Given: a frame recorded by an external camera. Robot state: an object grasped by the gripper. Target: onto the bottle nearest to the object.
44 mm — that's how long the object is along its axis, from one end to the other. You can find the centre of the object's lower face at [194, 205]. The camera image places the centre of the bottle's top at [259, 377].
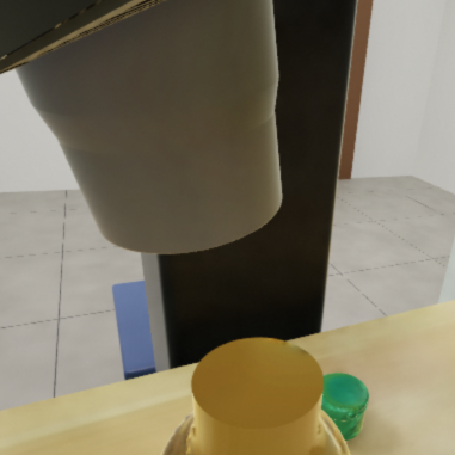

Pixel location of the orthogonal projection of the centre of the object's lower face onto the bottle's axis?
[263, 210]

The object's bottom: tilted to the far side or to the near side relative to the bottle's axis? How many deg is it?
far side, 7.4 degrees

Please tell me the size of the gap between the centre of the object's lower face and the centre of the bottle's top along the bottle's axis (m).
0.0333 m

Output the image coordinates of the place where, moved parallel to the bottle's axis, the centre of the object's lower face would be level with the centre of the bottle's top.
[204, 375]

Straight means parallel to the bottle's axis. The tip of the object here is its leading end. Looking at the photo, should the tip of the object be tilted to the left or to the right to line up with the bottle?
To the left.

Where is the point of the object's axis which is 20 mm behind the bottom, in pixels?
[157, 55]

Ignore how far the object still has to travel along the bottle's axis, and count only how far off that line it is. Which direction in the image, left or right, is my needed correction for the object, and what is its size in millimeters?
Right, 10.1 mm

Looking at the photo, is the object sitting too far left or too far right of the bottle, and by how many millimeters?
Too far left, 10.1 mm

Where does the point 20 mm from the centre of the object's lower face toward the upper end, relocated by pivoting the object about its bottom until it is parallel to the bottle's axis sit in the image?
[185, 54]

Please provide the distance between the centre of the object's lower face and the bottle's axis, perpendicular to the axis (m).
0.0102 m
